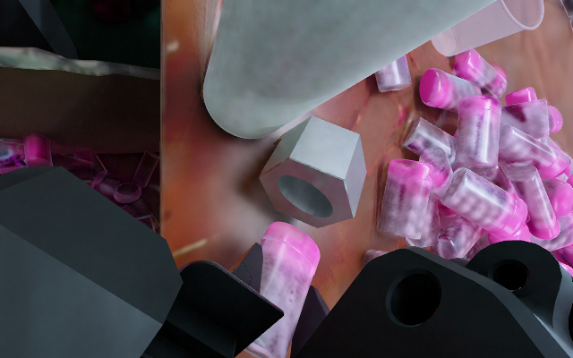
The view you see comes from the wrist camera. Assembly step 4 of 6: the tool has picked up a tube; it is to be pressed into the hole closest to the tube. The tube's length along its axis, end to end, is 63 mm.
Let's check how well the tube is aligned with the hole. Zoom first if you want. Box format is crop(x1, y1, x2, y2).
crop(150, 98, 410, 358)
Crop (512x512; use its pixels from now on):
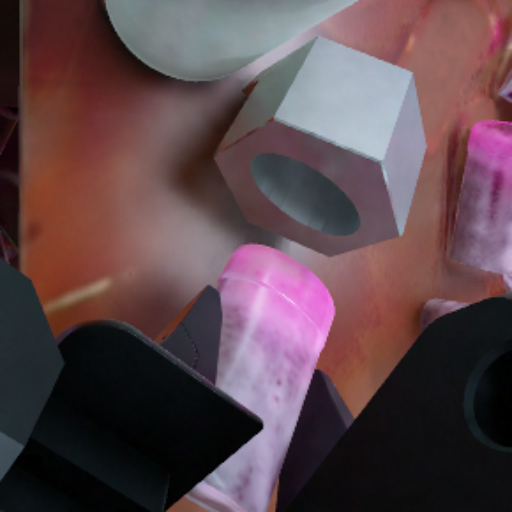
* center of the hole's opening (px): (305, 196)
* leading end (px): (288, 274)
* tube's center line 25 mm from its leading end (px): (258, 346)
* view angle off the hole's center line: 53°
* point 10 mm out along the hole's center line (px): (294, 221)
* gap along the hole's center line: 0.0193 m
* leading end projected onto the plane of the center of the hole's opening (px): (308, 226)
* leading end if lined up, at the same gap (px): (283, 246)
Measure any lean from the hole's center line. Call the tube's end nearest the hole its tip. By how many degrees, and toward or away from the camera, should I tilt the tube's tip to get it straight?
4 degrees, toward the camera.
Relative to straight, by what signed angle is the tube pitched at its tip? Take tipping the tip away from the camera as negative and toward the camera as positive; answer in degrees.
-4°
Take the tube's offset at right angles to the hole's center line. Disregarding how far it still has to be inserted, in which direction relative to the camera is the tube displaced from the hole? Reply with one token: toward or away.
away
